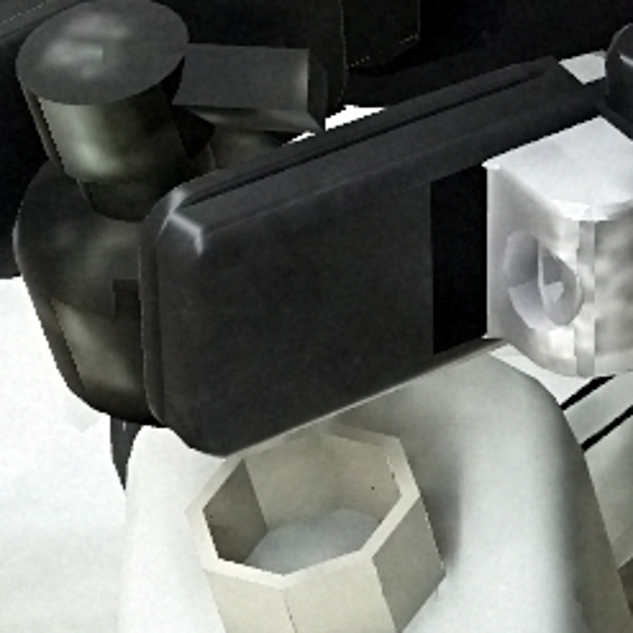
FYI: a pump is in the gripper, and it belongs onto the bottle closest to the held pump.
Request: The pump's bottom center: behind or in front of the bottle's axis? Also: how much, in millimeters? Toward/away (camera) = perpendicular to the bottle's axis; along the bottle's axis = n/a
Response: Behind, 8.3 mm

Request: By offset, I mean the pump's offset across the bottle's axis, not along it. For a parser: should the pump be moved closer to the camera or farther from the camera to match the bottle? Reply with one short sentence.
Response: It should be moved closer to the camera.
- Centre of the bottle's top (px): (300, 503)
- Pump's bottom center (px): (206, 335)
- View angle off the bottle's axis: 50°
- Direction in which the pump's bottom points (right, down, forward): [0.31, 0.73, 0.61]
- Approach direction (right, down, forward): [0.29, 0.73, 0.61]
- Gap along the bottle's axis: 13.0 mm
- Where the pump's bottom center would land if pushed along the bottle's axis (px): (246, 452)
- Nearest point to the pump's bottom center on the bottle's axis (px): (261, 385)
